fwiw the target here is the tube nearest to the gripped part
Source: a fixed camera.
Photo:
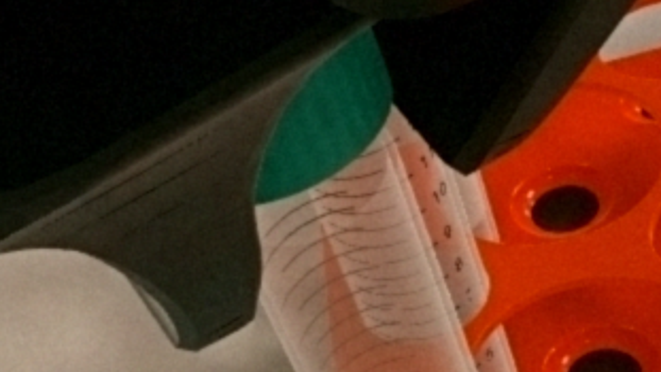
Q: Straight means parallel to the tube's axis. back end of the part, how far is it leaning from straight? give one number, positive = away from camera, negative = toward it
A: +5°
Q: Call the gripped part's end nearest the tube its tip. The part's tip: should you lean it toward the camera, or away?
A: away
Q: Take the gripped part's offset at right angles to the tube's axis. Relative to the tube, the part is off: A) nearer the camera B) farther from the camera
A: A
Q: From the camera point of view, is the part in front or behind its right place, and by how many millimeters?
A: In front, 4.5 mm
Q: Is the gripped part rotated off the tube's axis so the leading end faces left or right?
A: left
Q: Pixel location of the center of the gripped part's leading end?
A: (264, 123)
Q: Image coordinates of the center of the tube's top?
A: (302, 175)
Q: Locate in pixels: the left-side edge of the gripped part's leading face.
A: (145, 170)
